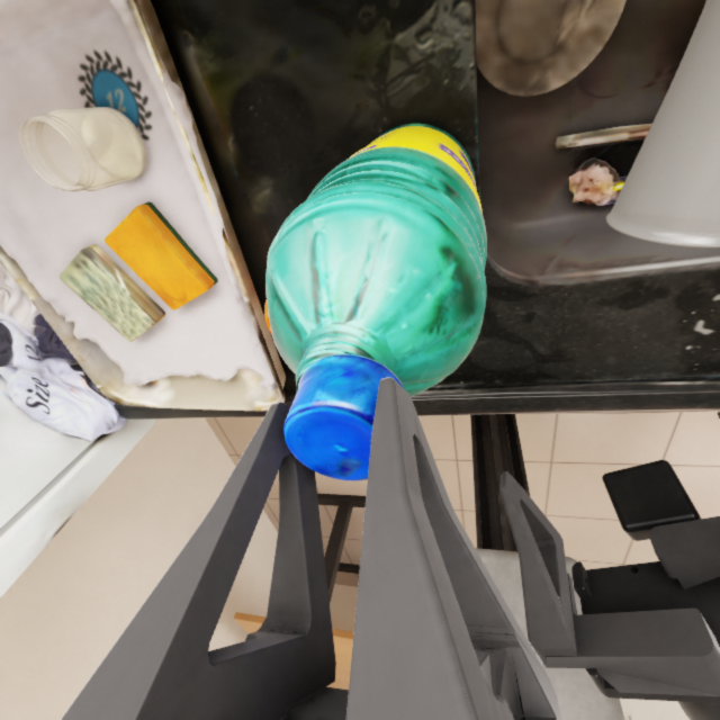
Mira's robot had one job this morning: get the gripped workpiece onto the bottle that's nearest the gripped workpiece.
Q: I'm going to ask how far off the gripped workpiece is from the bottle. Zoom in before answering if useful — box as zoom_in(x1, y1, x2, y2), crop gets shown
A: zoom_in(260, 290, 460, 490)
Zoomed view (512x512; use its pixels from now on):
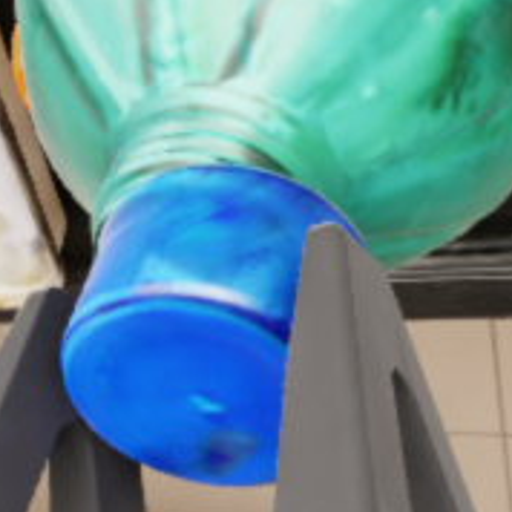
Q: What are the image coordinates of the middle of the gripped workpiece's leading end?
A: (238, 273)
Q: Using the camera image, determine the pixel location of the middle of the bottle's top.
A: (190, 275)
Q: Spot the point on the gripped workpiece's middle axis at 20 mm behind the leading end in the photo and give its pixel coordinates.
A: (201, 399)
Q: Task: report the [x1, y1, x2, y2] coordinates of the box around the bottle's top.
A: [89, 190, 295, 349]
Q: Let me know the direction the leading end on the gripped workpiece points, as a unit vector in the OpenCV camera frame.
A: [0.19, -0.59, 0.78]
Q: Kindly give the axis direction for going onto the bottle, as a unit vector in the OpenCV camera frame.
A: [0.20, -0.59, 0.78]
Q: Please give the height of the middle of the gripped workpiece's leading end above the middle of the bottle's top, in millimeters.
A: 1.7 mm
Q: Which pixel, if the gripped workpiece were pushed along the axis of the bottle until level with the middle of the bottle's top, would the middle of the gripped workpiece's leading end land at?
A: (241, 264)
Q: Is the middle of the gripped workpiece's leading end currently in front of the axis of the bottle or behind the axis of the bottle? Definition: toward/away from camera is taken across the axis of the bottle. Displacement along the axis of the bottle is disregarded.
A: In front
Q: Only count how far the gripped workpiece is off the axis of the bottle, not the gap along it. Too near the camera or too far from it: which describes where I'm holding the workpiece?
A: Too near the camera.
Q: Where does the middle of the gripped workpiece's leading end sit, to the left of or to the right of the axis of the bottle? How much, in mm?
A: Right, 5.6 mm
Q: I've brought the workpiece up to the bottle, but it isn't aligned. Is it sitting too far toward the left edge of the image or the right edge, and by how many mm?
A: The right edge, 5.6 mm
